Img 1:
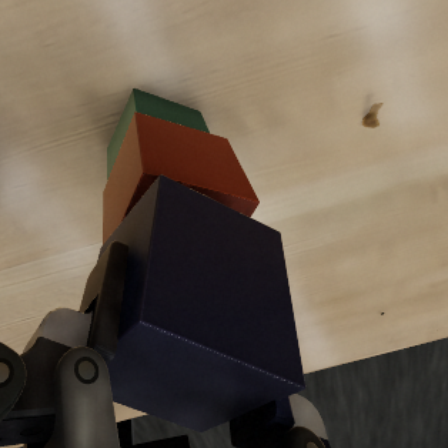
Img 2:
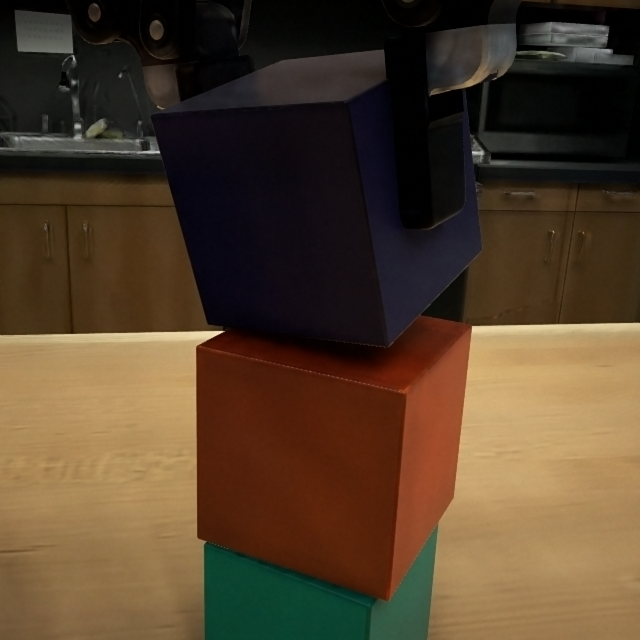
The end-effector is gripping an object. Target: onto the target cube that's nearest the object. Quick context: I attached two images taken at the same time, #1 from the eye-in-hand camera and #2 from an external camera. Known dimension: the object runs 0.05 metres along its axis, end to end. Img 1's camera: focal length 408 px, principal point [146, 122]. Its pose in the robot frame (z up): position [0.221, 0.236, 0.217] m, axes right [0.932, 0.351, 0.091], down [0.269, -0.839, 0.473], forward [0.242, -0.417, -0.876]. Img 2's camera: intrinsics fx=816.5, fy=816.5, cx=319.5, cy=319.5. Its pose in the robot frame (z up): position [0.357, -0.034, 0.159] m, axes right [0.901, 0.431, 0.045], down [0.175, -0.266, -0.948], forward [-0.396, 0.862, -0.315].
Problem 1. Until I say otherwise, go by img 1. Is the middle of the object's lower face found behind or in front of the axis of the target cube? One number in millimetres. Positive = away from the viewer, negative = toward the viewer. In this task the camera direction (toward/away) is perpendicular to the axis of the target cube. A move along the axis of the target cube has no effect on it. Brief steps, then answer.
Img 1: leading end at [185, 239], target cube at [179, 235]
Img 2: leading end at [348, 287], target cube at [342, 333]
Let g be the gap along the axis, d the offset away from img 1's camera, and s the offset to the right in img 1
s ≈ 1.9 mm
In img 1 it looks 1.9 mm out along the axis: 0.71 g + 0.71 d - 0.01 s = 1.9
In img 2 it looks 11.1 mm out along the axis: 0.94 g - 0.32 d + 0.06 s = 11.1
Solving: g = 9.4 mm, d = -6.7 mm
So: -6.7
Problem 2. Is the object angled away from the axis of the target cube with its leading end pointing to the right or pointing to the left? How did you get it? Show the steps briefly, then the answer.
Leading end at [185, 239]
50 mm back along its center line: [174, 386]
If it were straight, that would be at [217, 373]
The difference has a component of 44.7 px to the left
At about 3.63 px/mm, that's 44.7 / 3.63 = 12.3 mm
Its tail end leans asin(12.3 / 50) = 14° that way, so its leading end points to the right
So: Right
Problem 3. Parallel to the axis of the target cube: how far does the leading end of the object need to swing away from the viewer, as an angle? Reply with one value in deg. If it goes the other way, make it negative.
6
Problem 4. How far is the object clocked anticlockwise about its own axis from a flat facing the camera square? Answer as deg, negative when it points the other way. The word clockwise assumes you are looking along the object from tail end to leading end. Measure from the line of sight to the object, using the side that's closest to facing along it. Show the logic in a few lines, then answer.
Across its leading end, its midline runs from [127, 213] to [239, 264]
Square to the camera, that would run from [121, 233] to [251, 246]
So it's rolled about 29° clockwise
So: -29
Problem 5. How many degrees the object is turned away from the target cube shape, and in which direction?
8° clockwise
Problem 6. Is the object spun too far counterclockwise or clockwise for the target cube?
Clockwise
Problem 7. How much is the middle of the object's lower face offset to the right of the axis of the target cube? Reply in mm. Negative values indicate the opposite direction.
1.9
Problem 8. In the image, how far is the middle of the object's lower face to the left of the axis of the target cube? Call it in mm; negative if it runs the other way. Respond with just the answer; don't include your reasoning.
-1.9
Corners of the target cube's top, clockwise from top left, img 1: [142, 171], [262, 202], [209, 287], [100, 267]
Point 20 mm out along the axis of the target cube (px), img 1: [188, 275]
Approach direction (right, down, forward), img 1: [-0.09, -0.47, 0.88]
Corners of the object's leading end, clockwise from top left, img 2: [206, 325], [318, 243], [483, 251], [388, 349]
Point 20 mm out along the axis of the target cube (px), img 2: [347, 251]
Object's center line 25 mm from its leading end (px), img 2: [329, 188]
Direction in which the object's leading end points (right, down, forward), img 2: [0.19, 0.88, 0.43]
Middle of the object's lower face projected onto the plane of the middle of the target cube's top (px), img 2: [345, 324]
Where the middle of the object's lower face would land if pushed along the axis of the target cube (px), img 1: [181, 222]
